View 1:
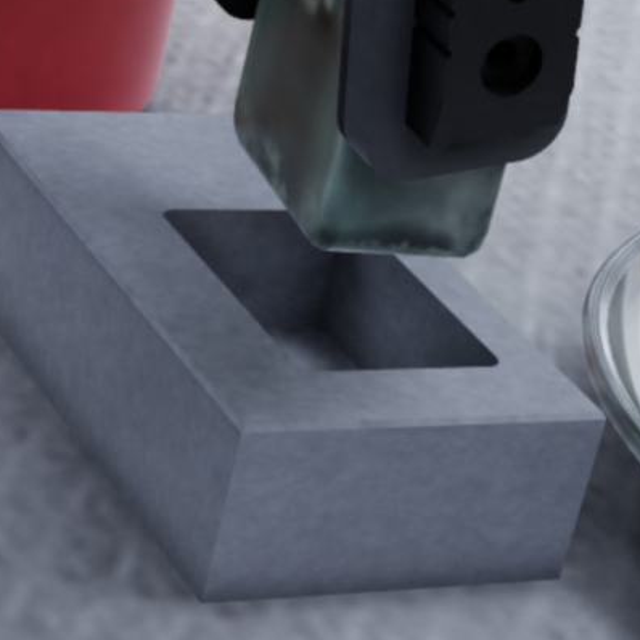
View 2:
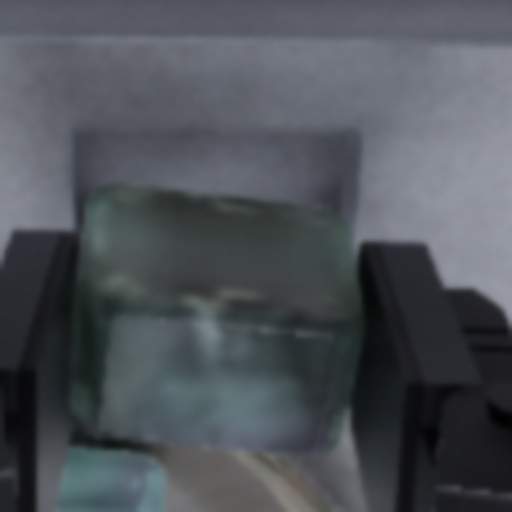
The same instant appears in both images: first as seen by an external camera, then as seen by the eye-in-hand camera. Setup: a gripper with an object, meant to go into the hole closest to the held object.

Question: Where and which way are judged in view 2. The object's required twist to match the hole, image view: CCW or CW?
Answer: CCW
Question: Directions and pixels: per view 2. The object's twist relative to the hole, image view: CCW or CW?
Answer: CW
